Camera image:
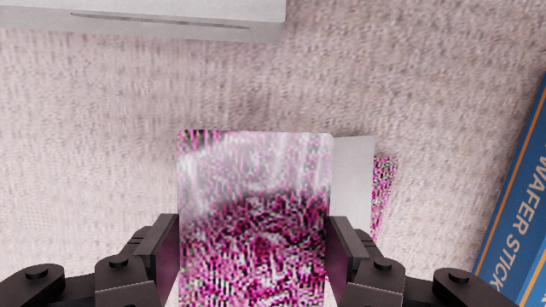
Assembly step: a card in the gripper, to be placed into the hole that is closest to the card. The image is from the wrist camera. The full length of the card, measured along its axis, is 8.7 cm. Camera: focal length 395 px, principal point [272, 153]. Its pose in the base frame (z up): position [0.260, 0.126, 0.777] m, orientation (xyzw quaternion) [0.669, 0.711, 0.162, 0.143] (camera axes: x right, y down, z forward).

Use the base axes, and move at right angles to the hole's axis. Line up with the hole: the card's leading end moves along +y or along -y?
-y
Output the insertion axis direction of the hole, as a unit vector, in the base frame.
[-0.90, 0.00, -0.44]
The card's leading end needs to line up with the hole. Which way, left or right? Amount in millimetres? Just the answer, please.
34 mm left
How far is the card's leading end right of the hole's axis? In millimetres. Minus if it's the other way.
34
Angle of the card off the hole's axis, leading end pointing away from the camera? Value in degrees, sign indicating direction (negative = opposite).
-13
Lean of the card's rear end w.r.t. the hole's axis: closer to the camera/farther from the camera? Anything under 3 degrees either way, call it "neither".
Farther
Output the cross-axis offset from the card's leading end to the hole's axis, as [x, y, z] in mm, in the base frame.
[-3.4, -33.8, 6.8]
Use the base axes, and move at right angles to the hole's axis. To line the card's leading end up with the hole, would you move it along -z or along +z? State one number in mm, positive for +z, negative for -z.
7
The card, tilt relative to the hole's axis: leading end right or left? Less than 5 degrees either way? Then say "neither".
neither
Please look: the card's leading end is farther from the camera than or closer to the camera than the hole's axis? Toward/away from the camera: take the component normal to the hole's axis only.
Farther
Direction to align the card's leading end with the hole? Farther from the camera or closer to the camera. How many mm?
3 mm closer
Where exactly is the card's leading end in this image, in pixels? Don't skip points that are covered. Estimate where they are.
[256, 131]
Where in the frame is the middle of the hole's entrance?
[162, 21]
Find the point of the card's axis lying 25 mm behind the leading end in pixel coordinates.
[254, 197]
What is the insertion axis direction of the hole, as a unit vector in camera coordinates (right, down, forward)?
[0.05, -1.00, 0.02]
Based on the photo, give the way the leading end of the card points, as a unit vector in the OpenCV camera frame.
[0.03, -0.98, -0.20]
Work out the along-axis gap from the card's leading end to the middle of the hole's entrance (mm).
35
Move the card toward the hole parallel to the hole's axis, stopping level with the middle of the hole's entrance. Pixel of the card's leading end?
[261, 34]
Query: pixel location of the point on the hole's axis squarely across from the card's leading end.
[156, 124]
